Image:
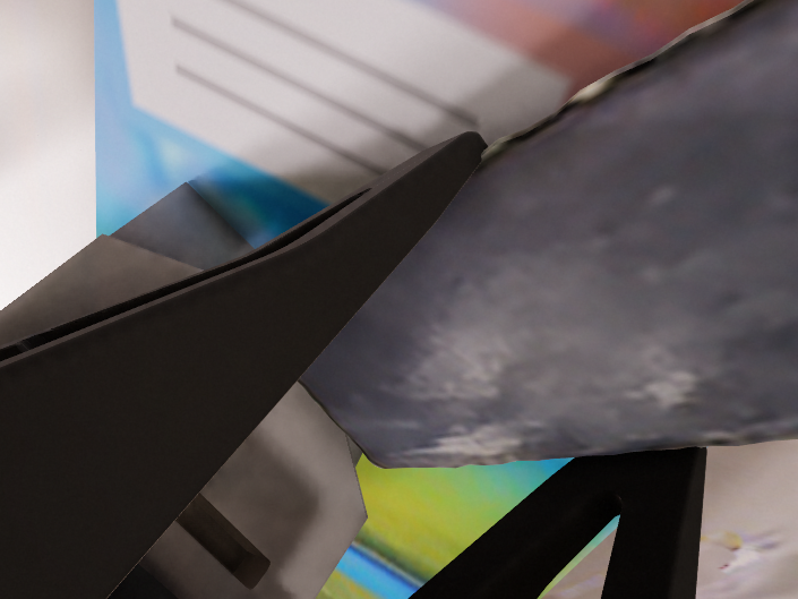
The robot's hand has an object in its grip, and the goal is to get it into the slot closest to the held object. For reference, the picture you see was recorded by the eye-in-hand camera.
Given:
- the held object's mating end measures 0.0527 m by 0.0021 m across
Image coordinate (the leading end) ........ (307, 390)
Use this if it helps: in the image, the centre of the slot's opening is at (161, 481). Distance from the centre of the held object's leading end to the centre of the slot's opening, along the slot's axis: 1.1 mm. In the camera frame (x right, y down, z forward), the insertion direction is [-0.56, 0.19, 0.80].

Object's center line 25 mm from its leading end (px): (383, 367)
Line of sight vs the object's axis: 36.8°
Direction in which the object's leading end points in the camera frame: [-0.65, 0.31, 0.70]
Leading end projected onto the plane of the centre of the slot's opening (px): (304, 390)
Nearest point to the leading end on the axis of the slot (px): (163, 482)
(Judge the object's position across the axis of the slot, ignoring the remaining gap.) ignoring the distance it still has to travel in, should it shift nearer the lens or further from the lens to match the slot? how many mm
nearer the lens, 28.8 mm
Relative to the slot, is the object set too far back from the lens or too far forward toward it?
Too far back from the lens, 28.8 mm.
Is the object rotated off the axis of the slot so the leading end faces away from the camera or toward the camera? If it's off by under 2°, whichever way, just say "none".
Toward
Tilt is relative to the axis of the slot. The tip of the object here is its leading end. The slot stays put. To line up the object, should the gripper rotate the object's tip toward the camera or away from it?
Rotate the tip 6.2° away from the camera.
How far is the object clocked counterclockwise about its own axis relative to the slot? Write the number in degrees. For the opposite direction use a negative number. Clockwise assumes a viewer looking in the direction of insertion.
+0.9
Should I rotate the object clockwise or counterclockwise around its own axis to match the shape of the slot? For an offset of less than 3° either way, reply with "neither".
neither
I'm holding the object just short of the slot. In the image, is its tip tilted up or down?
Down
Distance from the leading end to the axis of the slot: 34.5 mm
